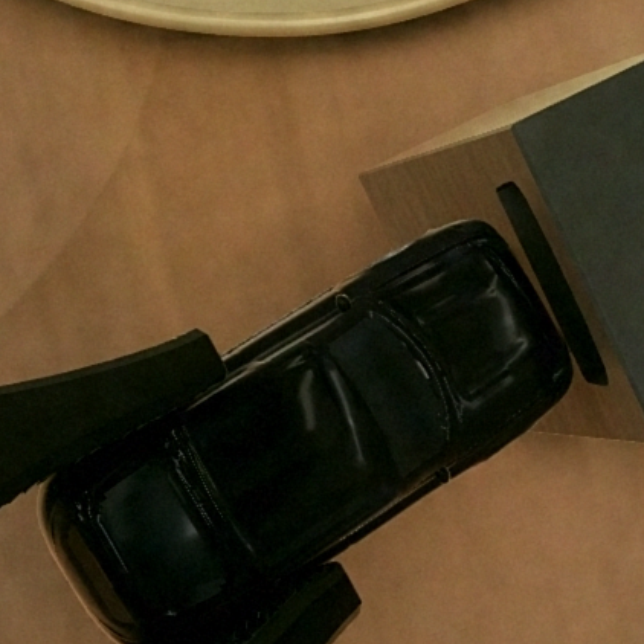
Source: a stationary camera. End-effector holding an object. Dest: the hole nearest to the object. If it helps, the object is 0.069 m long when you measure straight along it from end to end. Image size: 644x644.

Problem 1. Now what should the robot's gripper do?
Tilt the object's tail end 5 degrees toward the top of the picture and 4 degrees away from the viewer, pivoting on its leading end. Then push it straight in.
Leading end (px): (534, 292)
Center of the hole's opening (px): (553, 284)
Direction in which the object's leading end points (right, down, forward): [0.81, -0.51, 0.28]
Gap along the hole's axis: 3 mm
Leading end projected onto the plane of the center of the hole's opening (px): (554, 283)
